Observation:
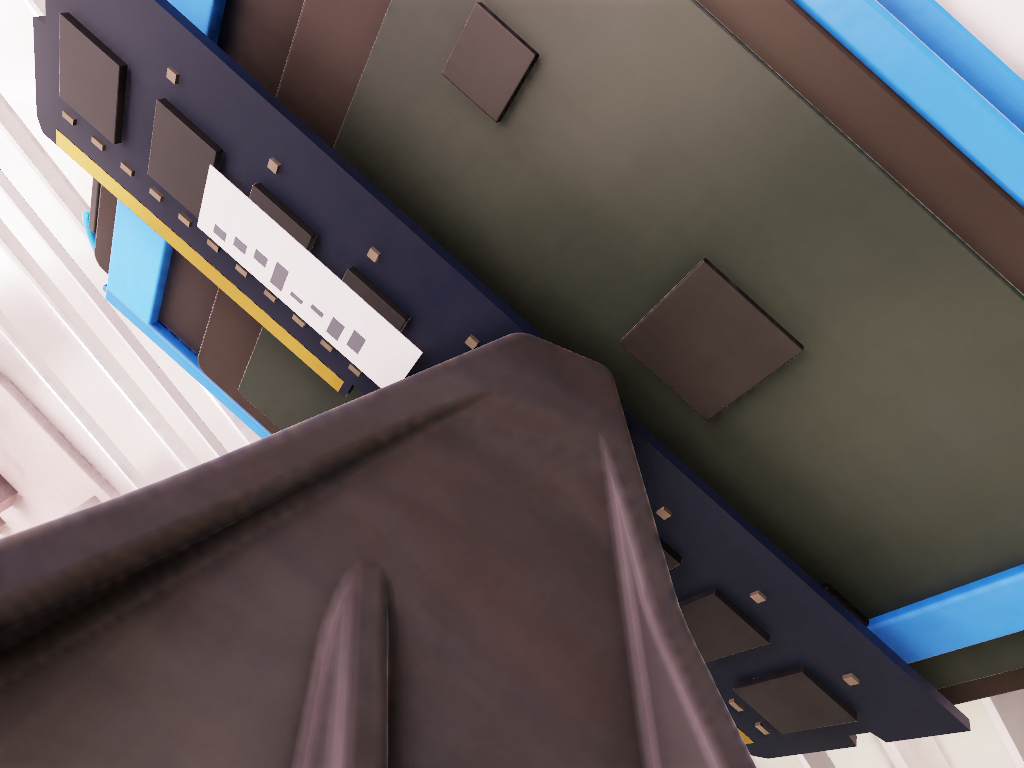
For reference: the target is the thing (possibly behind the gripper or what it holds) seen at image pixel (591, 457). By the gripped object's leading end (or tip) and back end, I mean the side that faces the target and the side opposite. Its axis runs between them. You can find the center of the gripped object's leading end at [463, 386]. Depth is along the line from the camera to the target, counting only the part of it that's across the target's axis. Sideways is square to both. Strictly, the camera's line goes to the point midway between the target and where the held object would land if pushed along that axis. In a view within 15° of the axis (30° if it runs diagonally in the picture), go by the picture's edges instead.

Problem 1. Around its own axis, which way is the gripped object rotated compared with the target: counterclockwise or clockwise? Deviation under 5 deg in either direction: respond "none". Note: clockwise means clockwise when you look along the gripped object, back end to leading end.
none

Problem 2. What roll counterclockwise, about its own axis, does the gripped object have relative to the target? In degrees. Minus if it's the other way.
-1

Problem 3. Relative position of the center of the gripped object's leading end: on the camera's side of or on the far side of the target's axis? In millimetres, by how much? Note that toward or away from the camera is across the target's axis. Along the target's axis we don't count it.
camera's side, 2.4 mm

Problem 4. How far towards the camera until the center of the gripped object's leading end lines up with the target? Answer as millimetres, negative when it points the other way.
-2.4

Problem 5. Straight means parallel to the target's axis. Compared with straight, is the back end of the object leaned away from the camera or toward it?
Away from the camera

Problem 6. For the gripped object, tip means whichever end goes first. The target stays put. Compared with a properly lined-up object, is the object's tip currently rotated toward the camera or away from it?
The tip is rotated 3° toward the camera.
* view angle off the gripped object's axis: 46 deg
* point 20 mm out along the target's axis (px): [531, 562]
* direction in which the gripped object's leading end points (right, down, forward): [0.43, -0.53, 0.73]

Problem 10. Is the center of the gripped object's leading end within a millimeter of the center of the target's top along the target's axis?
no
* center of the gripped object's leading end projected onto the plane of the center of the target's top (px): [488, 361]
